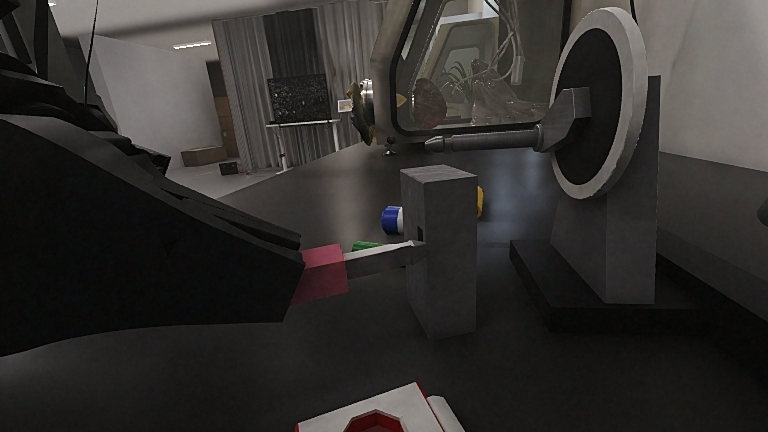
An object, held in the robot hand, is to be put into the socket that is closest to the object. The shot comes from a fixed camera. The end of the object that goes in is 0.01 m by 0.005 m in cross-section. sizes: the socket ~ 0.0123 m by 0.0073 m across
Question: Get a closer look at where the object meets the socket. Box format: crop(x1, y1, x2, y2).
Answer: crop(320, 170, 470, 320)
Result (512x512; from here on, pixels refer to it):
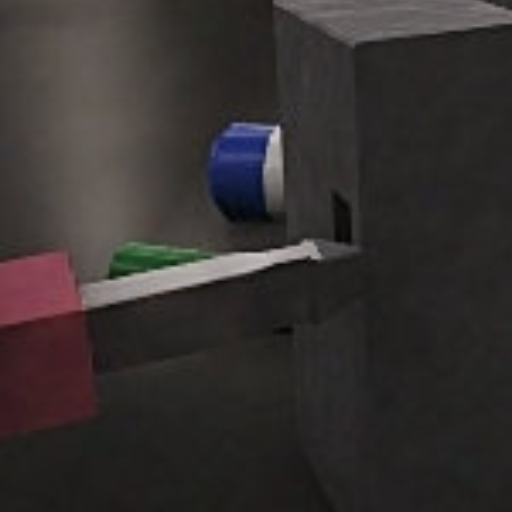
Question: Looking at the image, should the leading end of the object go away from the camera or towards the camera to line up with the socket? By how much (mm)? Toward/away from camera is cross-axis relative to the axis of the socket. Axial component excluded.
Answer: Away, 7.3 mm
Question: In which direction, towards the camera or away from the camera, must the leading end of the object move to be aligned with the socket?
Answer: Away
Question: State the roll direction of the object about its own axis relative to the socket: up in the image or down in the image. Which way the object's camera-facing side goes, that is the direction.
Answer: Down
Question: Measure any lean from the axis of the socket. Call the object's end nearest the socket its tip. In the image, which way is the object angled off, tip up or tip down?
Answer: Tip up
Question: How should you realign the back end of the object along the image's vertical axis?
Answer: Tilt it up
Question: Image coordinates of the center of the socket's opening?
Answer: (343, 240)
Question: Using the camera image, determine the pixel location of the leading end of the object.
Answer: (361, 271)
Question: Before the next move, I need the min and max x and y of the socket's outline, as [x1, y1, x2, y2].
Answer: [332, 187, 354, 293]
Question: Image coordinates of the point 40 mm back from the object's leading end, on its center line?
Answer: (42, 340)
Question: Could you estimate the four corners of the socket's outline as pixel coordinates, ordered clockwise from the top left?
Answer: (332, 187), (350, 205), (354, 293), (336, 272)
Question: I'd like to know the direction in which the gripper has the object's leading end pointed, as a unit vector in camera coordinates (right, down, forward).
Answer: [0.96, -0.18, 0.23]
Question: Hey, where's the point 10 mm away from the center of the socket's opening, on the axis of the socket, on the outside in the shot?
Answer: (270, 252)
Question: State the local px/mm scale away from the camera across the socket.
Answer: 2.2
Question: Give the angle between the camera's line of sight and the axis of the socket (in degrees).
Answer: 73°
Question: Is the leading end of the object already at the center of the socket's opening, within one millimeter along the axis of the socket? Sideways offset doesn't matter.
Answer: Yes
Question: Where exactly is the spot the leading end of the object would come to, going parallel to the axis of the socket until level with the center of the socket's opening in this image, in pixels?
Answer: (365, 270)
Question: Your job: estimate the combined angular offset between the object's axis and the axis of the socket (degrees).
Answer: 3°
